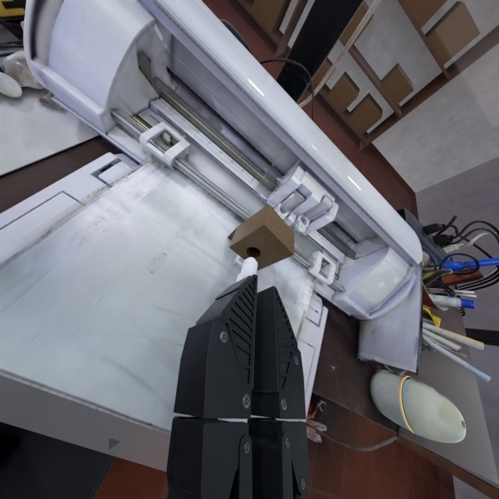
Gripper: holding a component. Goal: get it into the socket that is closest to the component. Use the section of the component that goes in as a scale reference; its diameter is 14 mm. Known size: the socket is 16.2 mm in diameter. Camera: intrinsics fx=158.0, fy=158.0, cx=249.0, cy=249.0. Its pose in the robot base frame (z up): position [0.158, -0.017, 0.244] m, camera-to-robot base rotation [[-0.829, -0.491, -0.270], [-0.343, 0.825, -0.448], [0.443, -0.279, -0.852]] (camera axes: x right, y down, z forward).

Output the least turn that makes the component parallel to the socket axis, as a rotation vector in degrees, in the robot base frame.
[7, 1, -4]
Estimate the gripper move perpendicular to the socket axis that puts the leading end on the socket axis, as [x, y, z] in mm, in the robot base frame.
[-2.7, 1.7, -5.3]
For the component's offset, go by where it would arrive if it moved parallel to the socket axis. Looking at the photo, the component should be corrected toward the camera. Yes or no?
No
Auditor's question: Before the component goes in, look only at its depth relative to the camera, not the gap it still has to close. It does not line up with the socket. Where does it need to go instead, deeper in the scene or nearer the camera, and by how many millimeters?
Deeper in the scene, 6.2 mm
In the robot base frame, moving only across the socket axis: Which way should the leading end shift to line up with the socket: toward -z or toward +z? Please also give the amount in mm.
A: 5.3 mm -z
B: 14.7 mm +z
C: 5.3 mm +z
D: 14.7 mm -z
A
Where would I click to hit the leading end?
(251, 258)
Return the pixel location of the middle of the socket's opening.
(253, 252)
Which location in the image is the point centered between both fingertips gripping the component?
(253, 288)
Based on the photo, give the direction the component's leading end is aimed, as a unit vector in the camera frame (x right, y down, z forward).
[0.19, -0.79, 0.59]
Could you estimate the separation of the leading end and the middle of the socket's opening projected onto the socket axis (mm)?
14.7
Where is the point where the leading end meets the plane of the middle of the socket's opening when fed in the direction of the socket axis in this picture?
(254, 248)
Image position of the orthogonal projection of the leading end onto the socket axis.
(250, 262)
